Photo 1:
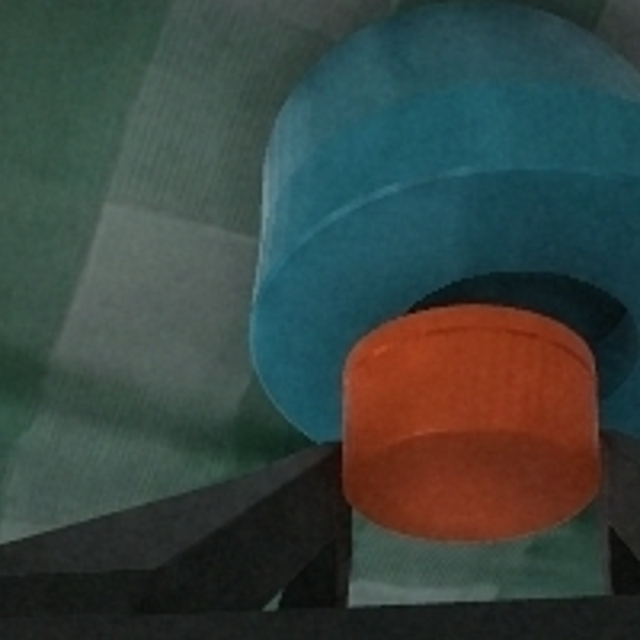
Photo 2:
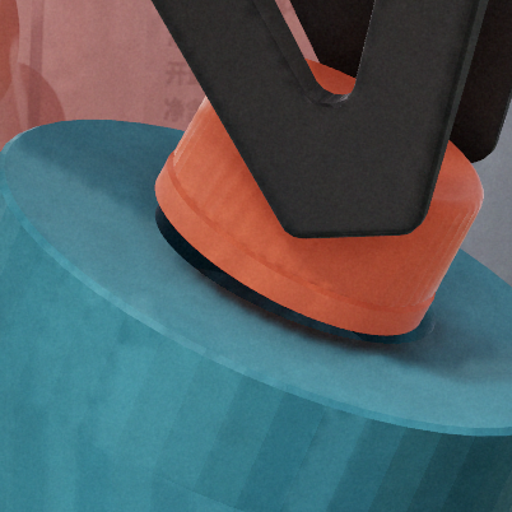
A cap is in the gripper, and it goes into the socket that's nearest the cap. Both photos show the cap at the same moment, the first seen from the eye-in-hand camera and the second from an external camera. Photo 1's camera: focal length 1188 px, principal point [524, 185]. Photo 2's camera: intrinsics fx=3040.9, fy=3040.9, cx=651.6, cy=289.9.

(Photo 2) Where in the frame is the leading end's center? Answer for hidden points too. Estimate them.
[290, 248]
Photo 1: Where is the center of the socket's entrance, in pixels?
[514, 354]
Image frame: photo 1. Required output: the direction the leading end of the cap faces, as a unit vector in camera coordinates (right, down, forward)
[-0.05, -0.76, 0.64]
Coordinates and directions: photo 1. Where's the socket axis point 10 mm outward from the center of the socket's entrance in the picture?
[518, 416]
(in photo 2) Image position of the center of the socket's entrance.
[296, 266]
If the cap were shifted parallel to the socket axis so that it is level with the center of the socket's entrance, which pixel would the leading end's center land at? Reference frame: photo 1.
[469, 353]
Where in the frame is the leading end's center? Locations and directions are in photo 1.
[470, 376]
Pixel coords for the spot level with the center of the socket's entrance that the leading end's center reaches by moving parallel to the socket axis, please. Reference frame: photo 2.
[278, 277]
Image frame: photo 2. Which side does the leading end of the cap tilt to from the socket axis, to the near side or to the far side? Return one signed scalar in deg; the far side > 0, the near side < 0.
+1
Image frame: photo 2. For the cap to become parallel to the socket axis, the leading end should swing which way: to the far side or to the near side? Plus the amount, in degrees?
Near side, 1°
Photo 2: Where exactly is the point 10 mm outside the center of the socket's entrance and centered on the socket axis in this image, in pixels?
[330, 188]
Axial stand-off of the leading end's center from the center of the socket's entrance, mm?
3.7 mm
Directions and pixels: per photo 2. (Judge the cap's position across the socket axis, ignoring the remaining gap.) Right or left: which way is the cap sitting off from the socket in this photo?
left
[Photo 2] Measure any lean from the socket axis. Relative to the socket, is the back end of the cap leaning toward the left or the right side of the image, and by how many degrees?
Toward the right side, 5 degrees
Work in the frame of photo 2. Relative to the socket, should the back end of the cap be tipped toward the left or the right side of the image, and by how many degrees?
Toward the left side, 5 degrees
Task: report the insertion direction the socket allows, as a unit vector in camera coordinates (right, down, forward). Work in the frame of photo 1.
[-0.05, -0.70, 0.71]
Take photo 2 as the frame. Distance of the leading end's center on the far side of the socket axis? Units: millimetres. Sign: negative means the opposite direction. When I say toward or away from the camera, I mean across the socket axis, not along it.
-5.9
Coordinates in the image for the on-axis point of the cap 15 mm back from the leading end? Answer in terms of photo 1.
[472, 481]
